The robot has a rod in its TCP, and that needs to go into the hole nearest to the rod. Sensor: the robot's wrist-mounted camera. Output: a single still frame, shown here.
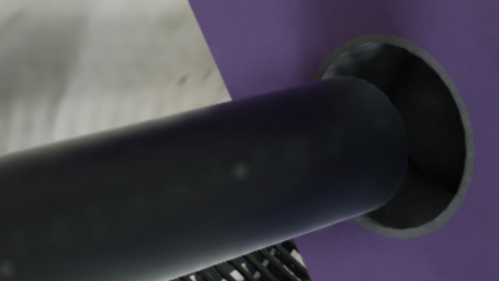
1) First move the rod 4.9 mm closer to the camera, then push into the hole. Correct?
No. Swing the rod's tail end 3 deg farther from the camera, pivoting on its leading end. Then make that move, and push it straight in.

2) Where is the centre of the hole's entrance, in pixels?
[385, 136]

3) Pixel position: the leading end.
[350, 143]

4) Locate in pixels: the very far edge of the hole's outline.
[317, 156]

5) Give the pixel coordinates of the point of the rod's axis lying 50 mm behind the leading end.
[55, 228]

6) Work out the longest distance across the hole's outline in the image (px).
190 px

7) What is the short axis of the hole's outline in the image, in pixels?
148 px

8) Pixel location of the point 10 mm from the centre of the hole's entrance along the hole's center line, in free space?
[332, 152]

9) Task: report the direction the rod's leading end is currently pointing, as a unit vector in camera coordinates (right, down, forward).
[0.73, -0.14, 0.67]

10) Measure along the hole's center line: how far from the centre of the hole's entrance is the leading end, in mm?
0.8 mm

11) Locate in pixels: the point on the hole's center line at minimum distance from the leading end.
[380, 137]

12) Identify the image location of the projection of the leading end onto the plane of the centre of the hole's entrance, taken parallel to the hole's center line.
[354, 142]
